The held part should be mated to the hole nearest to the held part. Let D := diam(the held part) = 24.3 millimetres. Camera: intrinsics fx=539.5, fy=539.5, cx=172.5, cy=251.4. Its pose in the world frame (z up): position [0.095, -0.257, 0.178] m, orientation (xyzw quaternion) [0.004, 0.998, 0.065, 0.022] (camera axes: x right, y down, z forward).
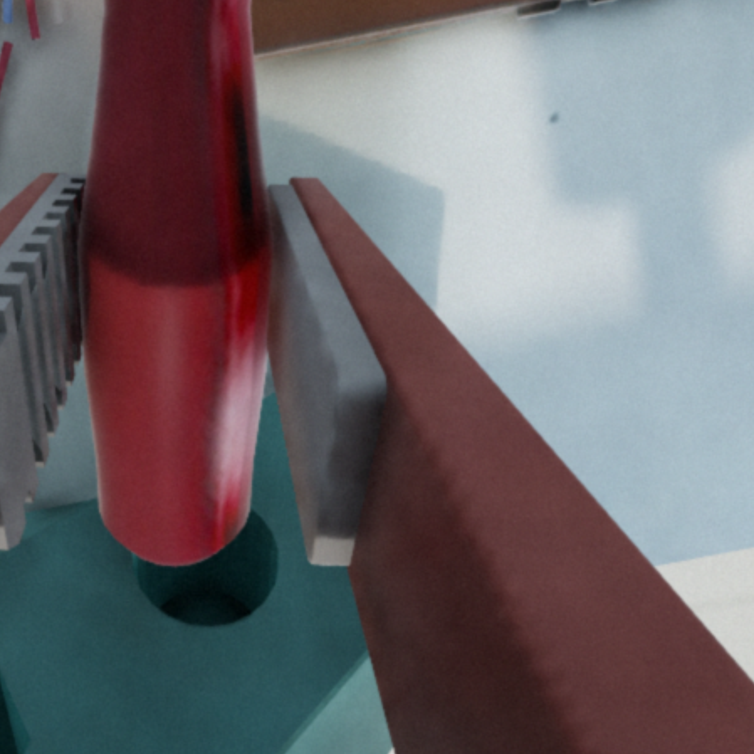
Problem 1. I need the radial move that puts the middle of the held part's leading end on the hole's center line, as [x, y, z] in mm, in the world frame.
[-4.8, -1.5, -5.3]
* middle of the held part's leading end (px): x=174, y=518
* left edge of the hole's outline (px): x=132, y=551
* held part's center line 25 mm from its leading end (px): x=175, y=377
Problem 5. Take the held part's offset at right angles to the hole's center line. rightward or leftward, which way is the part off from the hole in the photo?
leftward
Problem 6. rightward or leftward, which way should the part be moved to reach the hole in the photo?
rightward
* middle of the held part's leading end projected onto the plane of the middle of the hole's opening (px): x=176, y=581
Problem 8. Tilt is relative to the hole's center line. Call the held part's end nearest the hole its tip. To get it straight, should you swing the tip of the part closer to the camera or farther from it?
farther
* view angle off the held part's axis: 44°
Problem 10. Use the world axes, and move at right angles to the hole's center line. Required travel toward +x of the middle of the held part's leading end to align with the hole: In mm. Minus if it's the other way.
-4.8
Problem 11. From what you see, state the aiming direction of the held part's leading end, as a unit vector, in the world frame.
[0.02, 0.98, -0.21]
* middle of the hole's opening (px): x=205, y=551
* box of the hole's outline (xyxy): [131, 492, 279, 626]
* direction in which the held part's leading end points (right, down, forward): [0.00, 0.94, 0.33]
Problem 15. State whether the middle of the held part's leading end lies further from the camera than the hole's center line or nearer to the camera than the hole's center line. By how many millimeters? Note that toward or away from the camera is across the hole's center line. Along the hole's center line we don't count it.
5.4 mm nearer
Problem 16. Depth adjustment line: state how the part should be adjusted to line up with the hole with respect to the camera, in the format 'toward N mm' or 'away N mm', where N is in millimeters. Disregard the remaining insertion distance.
away 5.4 mm
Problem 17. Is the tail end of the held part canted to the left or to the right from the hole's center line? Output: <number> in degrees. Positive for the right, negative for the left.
2
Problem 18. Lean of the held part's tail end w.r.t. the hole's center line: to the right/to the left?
right
